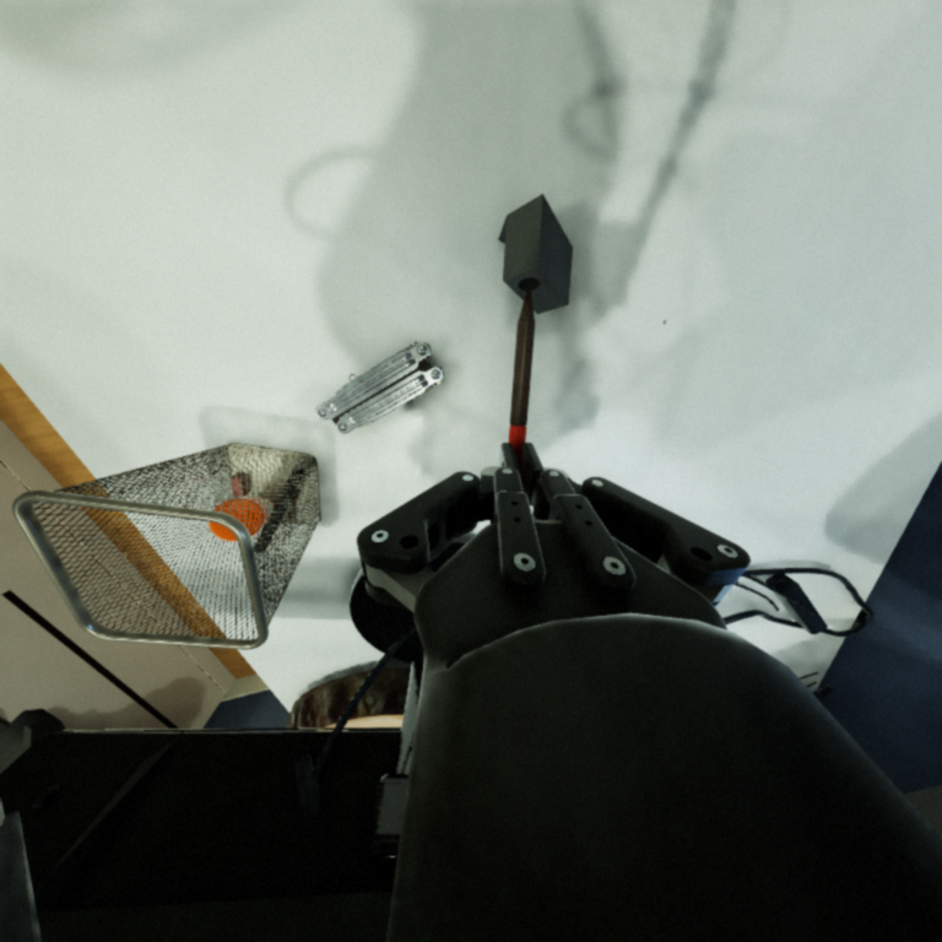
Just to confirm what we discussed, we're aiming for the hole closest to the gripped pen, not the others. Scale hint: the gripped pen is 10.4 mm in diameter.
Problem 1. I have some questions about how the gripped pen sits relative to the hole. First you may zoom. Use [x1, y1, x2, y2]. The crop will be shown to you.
[460, 260, 590, 390]
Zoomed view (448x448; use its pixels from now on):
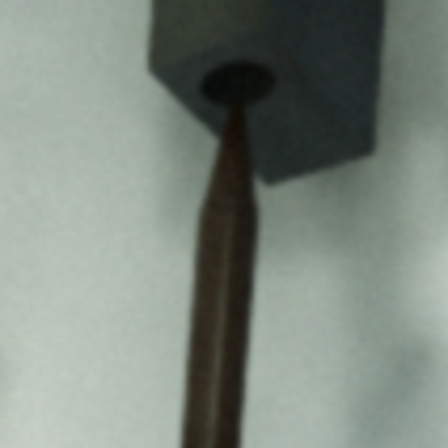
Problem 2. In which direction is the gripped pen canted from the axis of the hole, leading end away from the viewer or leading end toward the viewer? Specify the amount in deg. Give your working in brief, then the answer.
If it were straight, the gripped pen would be seen about 60° from end-on
It's seen about 67° from end-on
Its back end leans 67 - 60 = 7° away from the viewer, so its leading end points toward the viewer
Answer: 7° toward
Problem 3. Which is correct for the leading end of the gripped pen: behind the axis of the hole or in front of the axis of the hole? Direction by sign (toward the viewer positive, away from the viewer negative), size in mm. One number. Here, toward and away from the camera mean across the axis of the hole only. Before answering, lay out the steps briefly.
Leading end at (237, 104), hole at (237, 85)
Gap along the axis ≈ 0.8 mm
Pushed straight in, it lands at (237, 99)
Its miss has a component of 14.7 px away from the viewer
Scale that way ≈ 3.86 px/mm
Offset = 14.7 / 3.86 = 3.8 mm
Answer: -3.8
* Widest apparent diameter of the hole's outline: 75 px
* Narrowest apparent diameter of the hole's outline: 46 px
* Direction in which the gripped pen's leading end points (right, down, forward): [0.05, -0.98, -0.18]
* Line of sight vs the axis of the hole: 59°
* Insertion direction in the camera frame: [0.06, -1.00, -0.06]
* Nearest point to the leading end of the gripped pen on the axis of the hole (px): (237, 90)
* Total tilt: 7°
